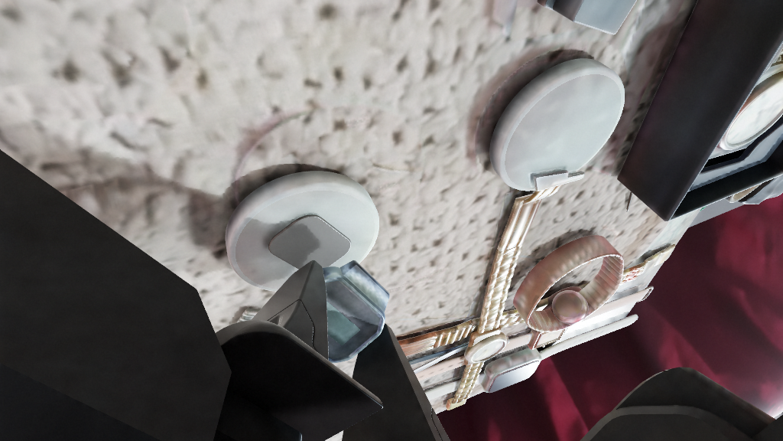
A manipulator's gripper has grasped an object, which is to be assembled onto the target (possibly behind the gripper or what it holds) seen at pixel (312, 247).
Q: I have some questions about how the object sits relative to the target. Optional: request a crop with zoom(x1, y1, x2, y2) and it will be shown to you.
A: zoom(200, 170, 410, 380)
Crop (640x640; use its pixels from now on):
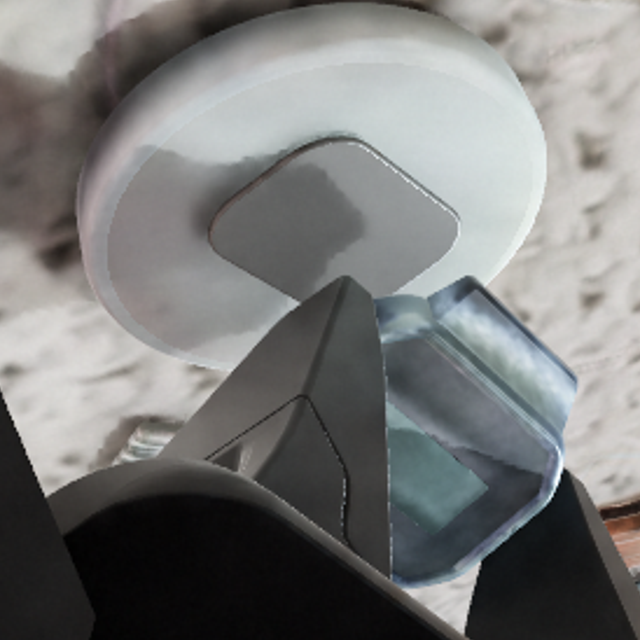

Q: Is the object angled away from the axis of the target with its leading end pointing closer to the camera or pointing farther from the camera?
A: farther

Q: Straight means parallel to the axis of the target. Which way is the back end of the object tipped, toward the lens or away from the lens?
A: Toward the lens

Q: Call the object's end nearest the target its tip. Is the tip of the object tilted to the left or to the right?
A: The tip is tilted to the right.

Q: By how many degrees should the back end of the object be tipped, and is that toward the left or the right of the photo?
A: 2.1°, toward the right.

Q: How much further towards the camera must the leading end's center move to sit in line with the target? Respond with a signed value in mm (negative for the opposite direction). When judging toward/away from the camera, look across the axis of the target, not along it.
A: +11.9
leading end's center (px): (402, 427)
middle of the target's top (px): (341, 235)
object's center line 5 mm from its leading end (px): (408, 452)
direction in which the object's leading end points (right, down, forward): [-0.28, -0.39, 0.88]
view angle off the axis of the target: 49.2°
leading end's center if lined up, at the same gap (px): (387, 370)
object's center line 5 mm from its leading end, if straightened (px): (414, 462)
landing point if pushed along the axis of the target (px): (357, 294)
